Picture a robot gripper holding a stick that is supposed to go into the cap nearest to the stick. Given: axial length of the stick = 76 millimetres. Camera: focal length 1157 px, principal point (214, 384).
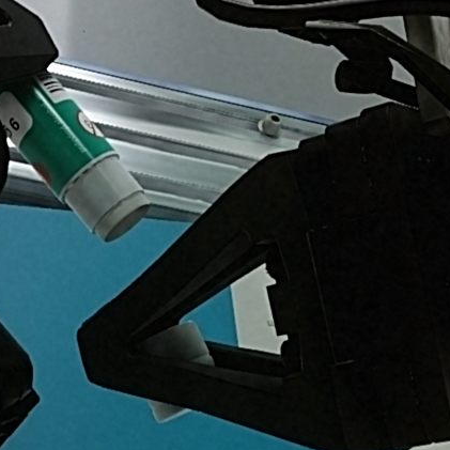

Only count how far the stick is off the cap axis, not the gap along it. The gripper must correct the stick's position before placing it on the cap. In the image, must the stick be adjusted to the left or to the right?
To the left
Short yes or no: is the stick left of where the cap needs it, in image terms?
No
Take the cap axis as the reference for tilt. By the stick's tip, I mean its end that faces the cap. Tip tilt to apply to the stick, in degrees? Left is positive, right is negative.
+14.2°
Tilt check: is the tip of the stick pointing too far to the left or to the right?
right
